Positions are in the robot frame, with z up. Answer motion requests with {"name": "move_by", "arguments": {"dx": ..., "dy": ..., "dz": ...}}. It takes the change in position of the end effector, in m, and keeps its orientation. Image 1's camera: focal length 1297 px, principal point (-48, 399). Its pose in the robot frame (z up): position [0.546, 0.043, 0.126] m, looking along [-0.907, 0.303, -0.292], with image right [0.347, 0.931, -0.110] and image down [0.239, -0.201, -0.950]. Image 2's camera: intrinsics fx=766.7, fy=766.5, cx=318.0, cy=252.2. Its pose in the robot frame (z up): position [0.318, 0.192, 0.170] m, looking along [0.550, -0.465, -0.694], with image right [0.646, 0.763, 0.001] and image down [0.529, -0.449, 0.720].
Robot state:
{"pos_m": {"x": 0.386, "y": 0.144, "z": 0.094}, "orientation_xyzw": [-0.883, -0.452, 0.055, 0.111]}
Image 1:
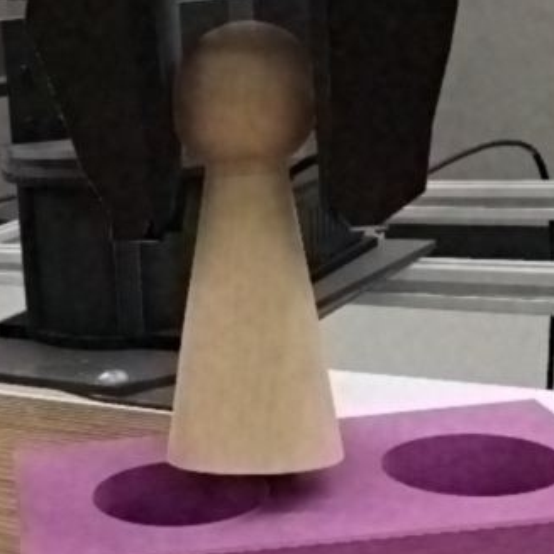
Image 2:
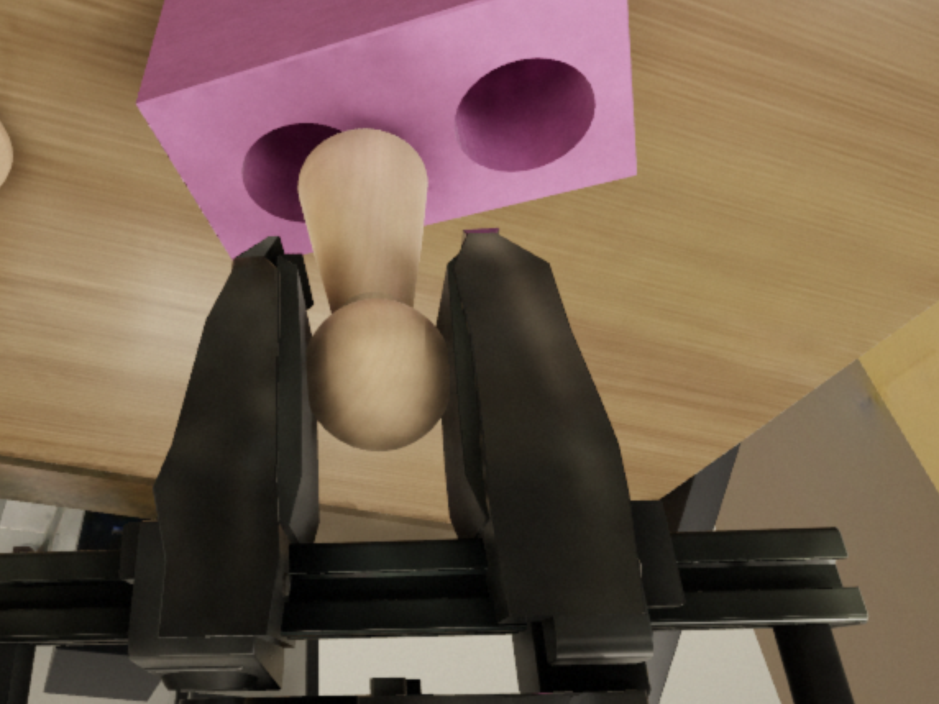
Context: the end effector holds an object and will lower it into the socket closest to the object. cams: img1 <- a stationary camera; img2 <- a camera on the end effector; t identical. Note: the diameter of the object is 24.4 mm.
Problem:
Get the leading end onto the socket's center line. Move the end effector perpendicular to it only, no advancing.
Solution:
{"name": "move_by", "arguments": {"dx": -0.006, "dy": -0.009, "dz": 0.000}}
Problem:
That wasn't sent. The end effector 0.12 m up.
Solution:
{"name": "move_by", "arguments": {"dx": 0.000, "dy": 0.000, "dz": 0.120}}
